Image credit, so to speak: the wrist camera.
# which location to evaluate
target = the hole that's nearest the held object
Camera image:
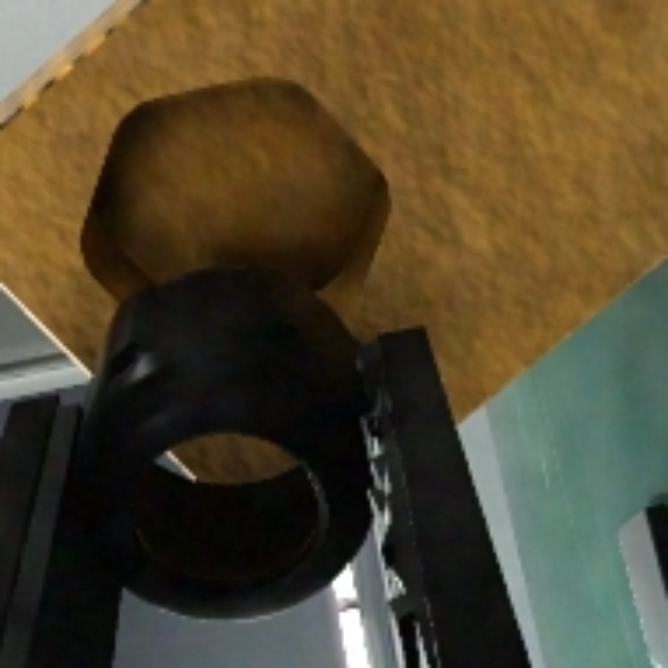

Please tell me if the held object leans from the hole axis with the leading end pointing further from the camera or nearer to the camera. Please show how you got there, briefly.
If it were straight, the held object would be seen about 30° from end-on
It's seen about 36° from end-on
Its rear end leans 36 - 30 = 6° further from the camera, so its leading end points nearer to the camera
Answer: nearer

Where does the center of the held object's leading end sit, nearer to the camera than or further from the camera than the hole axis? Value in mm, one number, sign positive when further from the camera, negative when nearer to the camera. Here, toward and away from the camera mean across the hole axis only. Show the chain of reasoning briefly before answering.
Leading end at (229, 383), hole at (235, 223)
Gap along the axis ≈ 9.1 mm
Pushed straight in, it lands at (230, 350)
Its miss has a component of 127.1 px further from the camera
Scale that way ≈ 6.31 px/mm
Offset = 127.1 / 6.31 = 20.1 mm
Answer: 20.1
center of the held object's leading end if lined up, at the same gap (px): (235, 250)
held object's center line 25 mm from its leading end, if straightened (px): (227, 493)
